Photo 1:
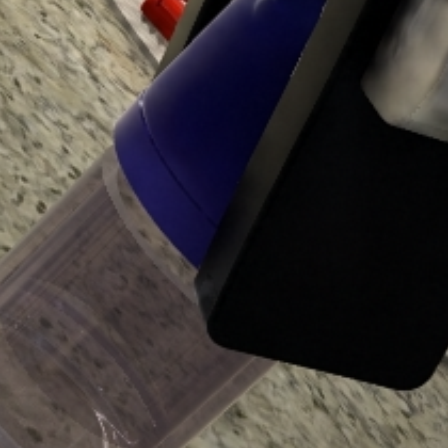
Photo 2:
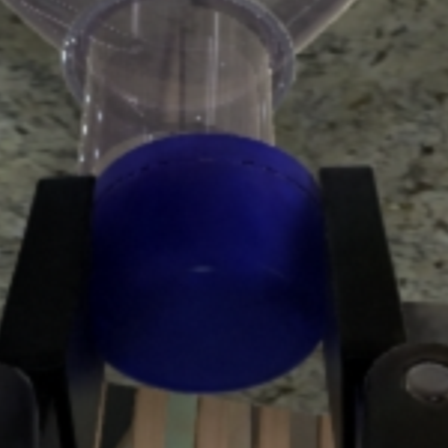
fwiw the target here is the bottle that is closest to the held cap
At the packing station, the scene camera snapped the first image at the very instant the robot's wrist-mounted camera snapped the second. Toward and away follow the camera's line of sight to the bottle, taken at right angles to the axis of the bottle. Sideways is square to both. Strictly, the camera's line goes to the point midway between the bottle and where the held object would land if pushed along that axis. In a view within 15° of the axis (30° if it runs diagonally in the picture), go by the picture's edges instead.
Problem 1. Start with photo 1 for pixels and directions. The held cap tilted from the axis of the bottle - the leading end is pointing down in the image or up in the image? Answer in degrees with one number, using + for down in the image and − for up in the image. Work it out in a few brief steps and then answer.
Leading end at (233, 229)
10 mm back along its center line: (306, 155)
If it were straight, that would be at (308, 157)
The difference has a component of 2.6 px up in the image
At about 10.92 px/mm, that's 2.6 / 10.92 = 0.2 mm
Its back end leans asin(0.2 / 10) = 1° that way, so its leading end points down in the image
Answer: 1
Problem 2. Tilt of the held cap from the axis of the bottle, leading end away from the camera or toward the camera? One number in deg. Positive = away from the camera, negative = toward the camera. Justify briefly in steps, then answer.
If it were straight, the held cap would be seen about 72° from end-on
It's seen about 71° from end-on
Its back end leans 72 - 71 = 1° toward the camera, so its leading end points away from the camera
Answer: 1
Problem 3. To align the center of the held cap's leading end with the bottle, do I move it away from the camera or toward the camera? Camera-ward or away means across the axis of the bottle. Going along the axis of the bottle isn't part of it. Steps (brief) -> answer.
Photo 1: leading end at (233, 229), bottle at (204, 245)
Photo 2: leading end at (206, 209), bottle at (176, 186)
Let g be the gap along the axis, d the offset away from photo 1's camera, and s the offset downward in photo 1
s ≈ 0.8 mm
In photo 1 it looks 2.9 mm out along the axis: 0.94 g + 0.33 d = 2.9
In photo 2 it looks 3.9 mm across the axis (right is positive): 0.91 d - 0.42 s = 3.9
Solving: g = 1.5 mm, d = 4.7 mm
Answer: toward
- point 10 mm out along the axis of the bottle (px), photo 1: (280, 171)
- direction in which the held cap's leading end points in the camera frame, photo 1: [-0.64, 0.64, 0.43]
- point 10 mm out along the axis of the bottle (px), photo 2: (174, 252)
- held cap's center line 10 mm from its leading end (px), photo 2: (206, 273)
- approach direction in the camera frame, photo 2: [-0.03, -0.77, 0.64]
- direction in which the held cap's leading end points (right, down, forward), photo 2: [-0.04, -0.75, 0.66]
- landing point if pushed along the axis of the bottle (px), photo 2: (206, 200)
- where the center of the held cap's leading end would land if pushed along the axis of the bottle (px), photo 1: (222, 239)
